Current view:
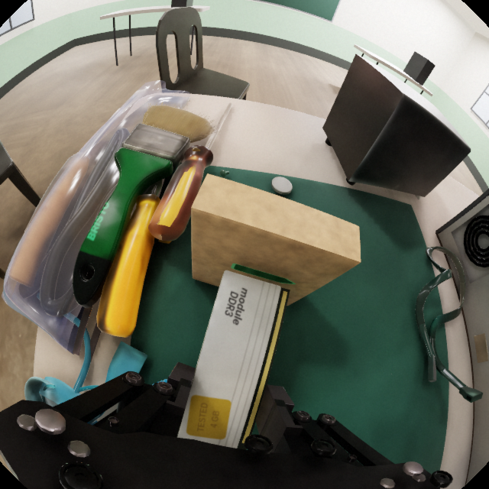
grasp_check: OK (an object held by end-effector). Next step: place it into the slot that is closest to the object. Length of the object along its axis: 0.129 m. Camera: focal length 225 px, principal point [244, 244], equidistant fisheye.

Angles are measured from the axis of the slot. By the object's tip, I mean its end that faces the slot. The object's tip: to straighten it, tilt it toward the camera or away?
Away, by 7°.

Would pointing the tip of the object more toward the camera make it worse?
Yes

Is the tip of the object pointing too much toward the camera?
Yes

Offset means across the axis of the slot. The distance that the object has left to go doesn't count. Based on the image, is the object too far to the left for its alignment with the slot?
Yes

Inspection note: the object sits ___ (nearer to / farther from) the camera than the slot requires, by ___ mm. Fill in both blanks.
Nearer to, 13 mm

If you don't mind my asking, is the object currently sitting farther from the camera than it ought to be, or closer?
closer

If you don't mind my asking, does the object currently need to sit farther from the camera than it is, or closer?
farther

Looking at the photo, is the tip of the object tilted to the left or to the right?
To the right.
